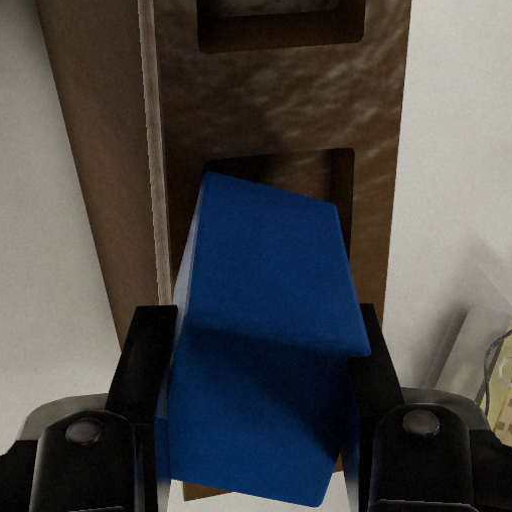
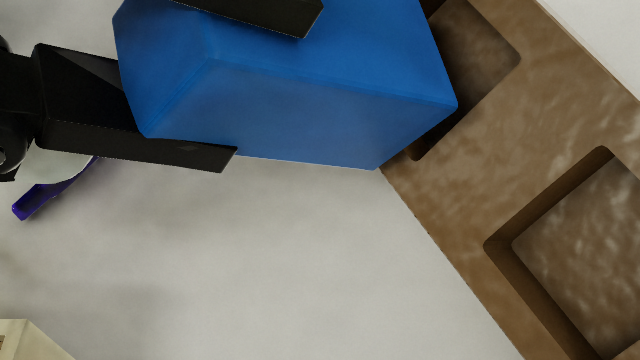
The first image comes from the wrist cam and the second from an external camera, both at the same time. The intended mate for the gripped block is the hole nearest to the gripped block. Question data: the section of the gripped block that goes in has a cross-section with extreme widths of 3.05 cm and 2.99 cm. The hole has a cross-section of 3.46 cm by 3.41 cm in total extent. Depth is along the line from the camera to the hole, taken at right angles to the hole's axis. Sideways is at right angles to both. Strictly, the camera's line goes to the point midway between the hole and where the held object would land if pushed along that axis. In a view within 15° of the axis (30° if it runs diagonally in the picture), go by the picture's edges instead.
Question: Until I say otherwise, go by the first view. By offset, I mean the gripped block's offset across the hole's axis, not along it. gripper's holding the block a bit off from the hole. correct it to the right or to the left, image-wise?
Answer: to the right

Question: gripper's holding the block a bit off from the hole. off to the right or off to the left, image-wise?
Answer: to the left

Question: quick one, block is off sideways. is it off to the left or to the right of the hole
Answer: to the left

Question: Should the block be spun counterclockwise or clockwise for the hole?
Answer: Counterclockwise

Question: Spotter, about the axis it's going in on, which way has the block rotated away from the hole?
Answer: Clockwise

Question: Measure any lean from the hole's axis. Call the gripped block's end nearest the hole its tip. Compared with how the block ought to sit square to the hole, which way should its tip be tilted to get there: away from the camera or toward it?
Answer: Toward it

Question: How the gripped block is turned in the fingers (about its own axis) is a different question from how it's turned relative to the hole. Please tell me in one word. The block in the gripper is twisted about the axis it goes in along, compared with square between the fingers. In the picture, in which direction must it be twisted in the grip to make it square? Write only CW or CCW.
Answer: CCW

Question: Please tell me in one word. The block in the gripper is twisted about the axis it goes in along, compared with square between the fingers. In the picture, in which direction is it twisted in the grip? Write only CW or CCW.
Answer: CW

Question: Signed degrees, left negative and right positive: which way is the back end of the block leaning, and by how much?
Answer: -8°

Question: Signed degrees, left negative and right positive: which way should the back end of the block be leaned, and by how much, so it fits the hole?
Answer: +8°
